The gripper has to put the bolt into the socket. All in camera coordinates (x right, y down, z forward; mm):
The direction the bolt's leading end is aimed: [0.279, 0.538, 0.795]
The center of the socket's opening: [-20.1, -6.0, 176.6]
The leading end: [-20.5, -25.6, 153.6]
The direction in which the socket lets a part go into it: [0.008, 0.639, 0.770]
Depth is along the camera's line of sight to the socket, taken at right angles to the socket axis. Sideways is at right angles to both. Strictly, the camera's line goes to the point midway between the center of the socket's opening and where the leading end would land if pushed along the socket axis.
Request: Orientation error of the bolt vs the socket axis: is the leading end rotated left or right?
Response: Right
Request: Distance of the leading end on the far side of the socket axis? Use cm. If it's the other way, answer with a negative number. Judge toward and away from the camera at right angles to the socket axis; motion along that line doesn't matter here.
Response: 0.04
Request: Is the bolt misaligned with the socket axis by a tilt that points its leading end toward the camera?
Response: No
